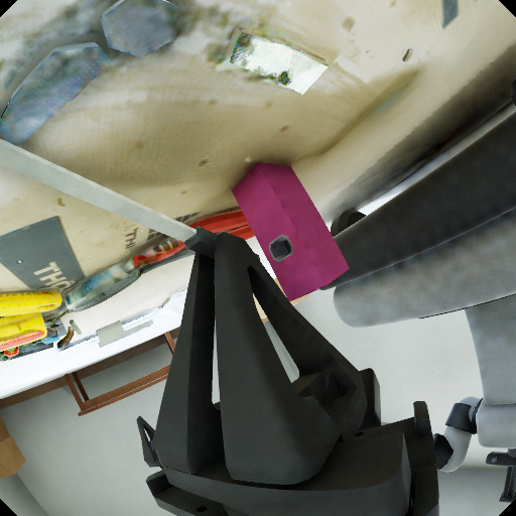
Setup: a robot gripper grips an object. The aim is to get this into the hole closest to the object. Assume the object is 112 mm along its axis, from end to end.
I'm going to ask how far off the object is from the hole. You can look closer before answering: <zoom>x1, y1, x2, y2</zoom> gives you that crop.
<zoom>210, 210, 320, 320</zoom>
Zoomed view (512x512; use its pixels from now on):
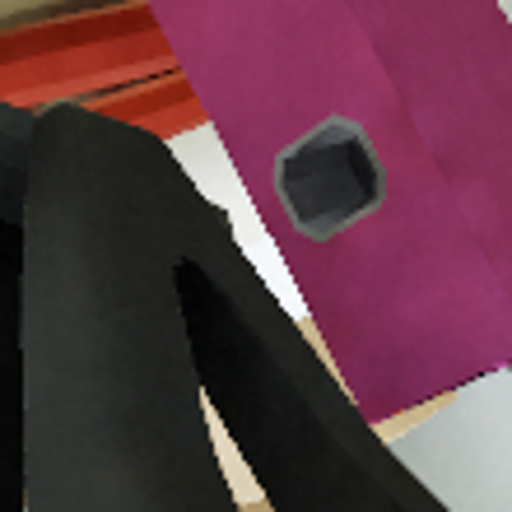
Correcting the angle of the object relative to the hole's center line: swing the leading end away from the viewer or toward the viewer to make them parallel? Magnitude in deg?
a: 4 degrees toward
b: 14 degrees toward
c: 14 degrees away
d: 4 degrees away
b
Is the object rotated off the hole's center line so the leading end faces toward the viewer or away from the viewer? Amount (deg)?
away, 14 degrees
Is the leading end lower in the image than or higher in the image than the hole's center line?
lower
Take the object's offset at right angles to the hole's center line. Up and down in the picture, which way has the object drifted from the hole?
Down
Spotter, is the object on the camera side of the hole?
No
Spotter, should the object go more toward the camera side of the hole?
Yes
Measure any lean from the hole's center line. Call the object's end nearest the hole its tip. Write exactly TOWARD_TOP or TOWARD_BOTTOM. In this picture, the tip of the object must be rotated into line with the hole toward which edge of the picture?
TOWARD_TOP
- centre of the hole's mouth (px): [327, 179]
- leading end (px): [203, 247]
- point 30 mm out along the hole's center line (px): [136, 241]
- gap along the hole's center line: 20.3 mm
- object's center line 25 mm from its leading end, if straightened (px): [6, 317]
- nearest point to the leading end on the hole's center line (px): [207, 218]
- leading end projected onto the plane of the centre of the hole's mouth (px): [323, 205]
